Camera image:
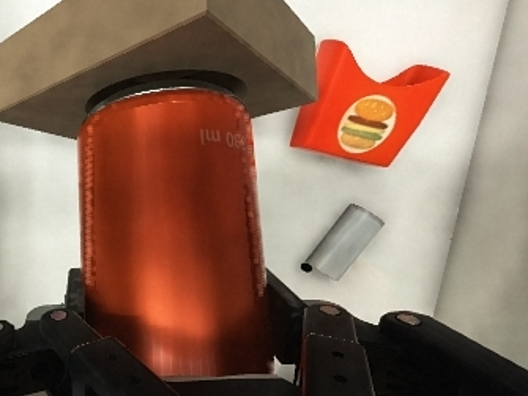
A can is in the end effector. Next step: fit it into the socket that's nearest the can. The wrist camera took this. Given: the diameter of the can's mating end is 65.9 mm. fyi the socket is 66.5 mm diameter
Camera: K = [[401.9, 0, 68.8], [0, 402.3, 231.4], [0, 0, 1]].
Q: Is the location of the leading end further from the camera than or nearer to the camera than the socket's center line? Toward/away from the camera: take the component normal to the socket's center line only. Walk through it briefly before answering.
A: Leading end at (158, 111), socket at (162, 104)
Gap along the axis ≈ 6.9 mm
Pushed straight in, it lands at (157, 94)
Its miss has a component of 10.5 px nearer to the camera
Scale that way ≈ 0.87 px/mm
Offset = 10.5 / 0.87 = 12.1 mm
So: Nearer
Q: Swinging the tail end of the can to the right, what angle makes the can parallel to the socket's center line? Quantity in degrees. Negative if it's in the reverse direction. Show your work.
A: Leading end at (158, 111)
50 mm back along its center line: (166, 236)
If it were straight, that would be at (163, 237)
The difference has a component of 2.9 px to the right
At about 2.65 px/mm, that's 2.9 / 2.65 = 1.1 mm
Its tail end leans asin(1.1 / 50) = 1° that way, so its leading end points to the left
So: -1
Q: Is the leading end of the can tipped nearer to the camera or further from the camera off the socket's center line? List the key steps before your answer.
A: If it were straight, the can would be seen about 71° from end-on
It's seen about 66° from end-on
Its tail end leans 71 - 66 = 5° nearer to the camera, so its leading end points further from the camera
So: Further
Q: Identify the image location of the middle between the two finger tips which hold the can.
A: (159, 280)
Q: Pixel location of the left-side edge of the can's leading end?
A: (91, 120)
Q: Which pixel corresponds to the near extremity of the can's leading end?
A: (156, 77)
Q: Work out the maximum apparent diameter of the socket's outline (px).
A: 164
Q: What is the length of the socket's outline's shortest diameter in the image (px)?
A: 55
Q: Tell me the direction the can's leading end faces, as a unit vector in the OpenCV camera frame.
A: [-0.03, -0.99, 0.14]
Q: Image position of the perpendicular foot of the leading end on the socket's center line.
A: (163, 120)
